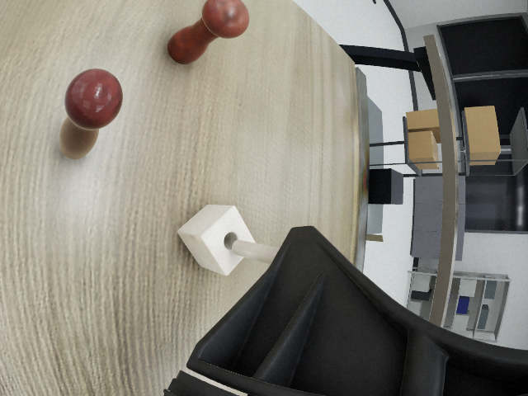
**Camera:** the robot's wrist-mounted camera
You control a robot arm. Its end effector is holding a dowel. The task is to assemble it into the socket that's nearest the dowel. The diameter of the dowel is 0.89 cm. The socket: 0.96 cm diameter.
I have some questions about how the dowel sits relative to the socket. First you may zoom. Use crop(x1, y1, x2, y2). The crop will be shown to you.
crop(190, 210, 290, 310)
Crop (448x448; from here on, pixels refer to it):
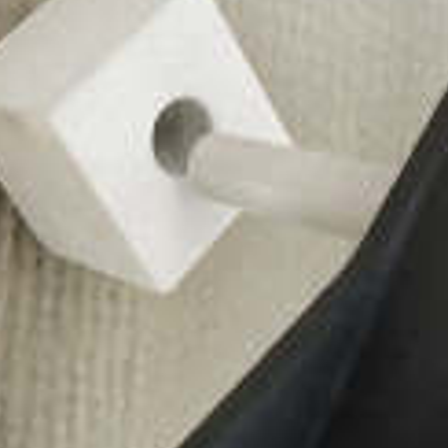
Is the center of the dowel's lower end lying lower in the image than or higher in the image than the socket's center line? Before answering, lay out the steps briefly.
Leading end at (212, 165), socket at (185, 138)
Gap along the axis ≈ 2.2 mm
Pushed straight in, it lands at (201, 163)
Its miss has a component of 21.0 px down in the image
Scale that way ≈ 7.85 px/mm
Offset = 21.0 / 7.85 = 2.7 mm
Final answer: lower
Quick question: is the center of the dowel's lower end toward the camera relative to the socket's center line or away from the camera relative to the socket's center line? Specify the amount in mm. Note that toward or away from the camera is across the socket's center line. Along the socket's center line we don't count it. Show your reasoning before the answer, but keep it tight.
Leading end at (212, 165), socket at (185, 138)
Gap along the axis ≈ 2.2 mm
Pushed straight in, it lands at (201, 163)
Its miss has a component of 20.5 px away from the camera
Scale that way ≈ 5.97 px/mm
Offset = 20.5 / 5.97 = 3.4 mm
Final answer: 3.4 mm away
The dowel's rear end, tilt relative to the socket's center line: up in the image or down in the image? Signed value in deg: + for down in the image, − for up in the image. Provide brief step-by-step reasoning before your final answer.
Leading end at (212, 165)
20 mm back along its center line: (324, 193)
If it were straight, that would be at (325, 190)
The difference has a component of 2.9 px down in the image
At about 8.72 px/mm, that's 2.9 / 8.72 = 0.3 mm
Its rear end leans asin(0.3 / 20) = 1° that way, so its leading end points up in the image
Final answer: +1
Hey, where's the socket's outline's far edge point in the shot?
(215, 144)
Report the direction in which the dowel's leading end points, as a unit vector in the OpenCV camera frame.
[-0.71, -0.02, 0.70]
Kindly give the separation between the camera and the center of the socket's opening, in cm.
14.8 cm
